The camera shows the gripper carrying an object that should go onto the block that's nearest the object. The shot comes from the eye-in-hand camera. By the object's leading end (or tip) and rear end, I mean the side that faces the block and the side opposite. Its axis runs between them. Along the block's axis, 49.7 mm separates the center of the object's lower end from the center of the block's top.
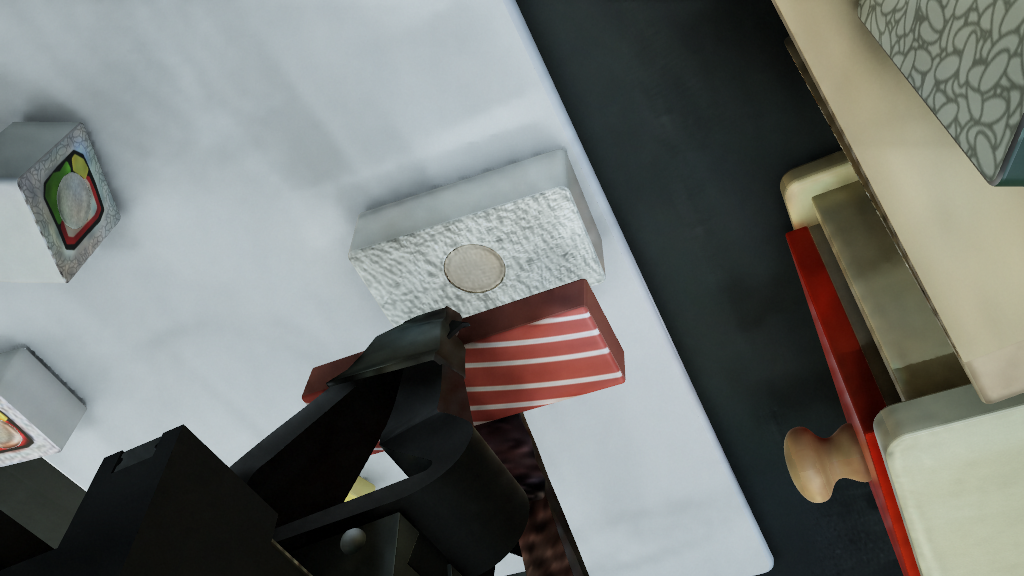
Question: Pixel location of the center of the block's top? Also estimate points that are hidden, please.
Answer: (476, 268)

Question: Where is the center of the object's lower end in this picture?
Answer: (463, 359)

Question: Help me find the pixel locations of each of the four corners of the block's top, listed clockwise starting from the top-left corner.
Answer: (344, 254), (566, 183), (607, 283), (401, 340)

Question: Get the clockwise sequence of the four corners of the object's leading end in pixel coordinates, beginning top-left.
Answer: (309, 367), (585, 275), (625, 352), (362, 429)

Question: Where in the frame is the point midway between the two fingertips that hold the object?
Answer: (463, 364)

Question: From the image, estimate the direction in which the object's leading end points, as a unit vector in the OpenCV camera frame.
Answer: [0.06, -0.62, 0.78]

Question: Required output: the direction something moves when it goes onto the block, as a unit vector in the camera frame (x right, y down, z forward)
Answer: [0.04, -0.63, 0.77]

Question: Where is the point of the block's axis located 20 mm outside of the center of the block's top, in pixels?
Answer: (471, 311)

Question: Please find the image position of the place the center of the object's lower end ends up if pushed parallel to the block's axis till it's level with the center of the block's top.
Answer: (478, 242)

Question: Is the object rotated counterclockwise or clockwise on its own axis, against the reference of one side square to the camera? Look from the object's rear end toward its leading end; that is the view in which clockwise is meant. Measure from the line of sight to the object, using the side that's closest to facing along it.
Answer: counterclockwise

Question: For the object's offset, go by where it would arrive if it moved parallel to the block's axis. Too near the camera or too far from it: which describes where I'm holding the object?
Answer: Too near the camera.

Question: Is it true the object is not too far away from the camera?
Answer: Yes

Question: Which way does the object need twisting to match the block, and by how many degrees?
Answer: Clockwise, 4°

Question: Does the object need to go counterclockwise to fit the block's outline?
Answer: No

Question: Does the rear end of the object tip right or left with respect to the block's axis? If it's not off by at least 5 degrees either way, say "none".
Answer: none

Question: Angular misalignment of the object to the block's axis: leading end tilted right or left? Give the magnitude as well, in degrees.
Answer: right, 1 degree

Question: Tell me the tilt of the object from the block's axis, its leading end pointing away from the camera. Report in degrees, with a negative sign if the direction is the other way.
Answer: 1
